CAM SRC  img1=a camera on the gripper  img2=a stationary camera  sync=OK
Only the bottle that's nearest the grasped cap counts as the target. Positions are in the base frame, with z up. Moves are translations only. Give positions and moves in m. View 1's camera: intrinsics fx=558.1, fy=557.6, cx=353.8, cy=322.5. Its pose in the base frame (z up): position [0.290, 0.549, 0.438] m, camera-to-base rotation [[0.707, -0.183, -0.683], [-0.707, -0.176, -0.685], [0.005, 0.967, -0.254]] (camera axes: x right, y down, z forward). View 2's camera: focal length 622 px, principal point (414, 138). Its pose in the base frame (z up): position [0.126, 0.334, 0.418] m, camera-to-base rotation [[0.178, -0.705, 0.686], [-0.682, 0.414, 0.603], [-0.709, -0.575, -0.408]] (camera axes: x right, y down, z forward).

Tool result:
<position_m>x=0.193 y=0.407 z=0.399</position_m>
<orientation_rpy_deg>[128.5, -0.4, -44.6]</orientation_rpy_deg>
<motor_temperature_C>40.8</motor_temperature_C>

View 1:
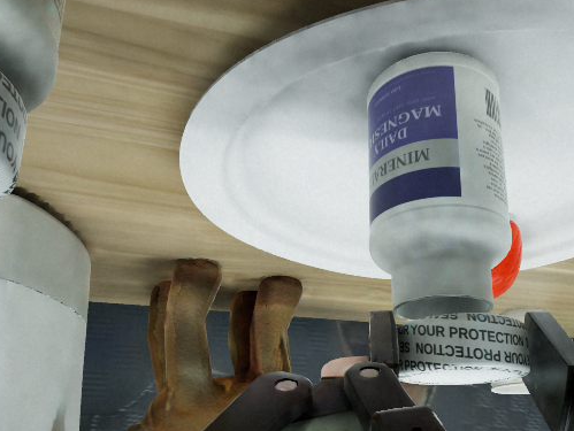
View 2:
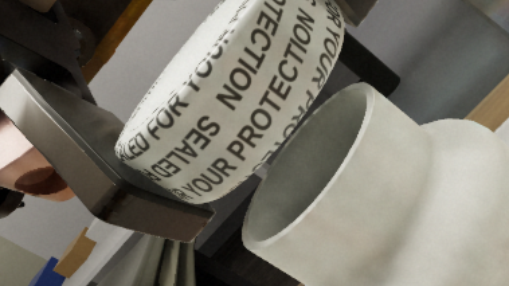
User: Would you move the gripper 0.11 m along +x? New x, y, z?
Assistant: x=0.303 y=0.407 z=0.399
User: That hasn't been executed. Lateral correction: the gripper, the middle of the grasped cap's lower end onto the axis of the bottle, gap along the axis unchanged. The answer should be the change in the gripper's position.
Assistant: x=-0.008 y=-0.004 z=0.000
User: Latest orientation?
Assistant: [128.5, -0.4, -44.6]
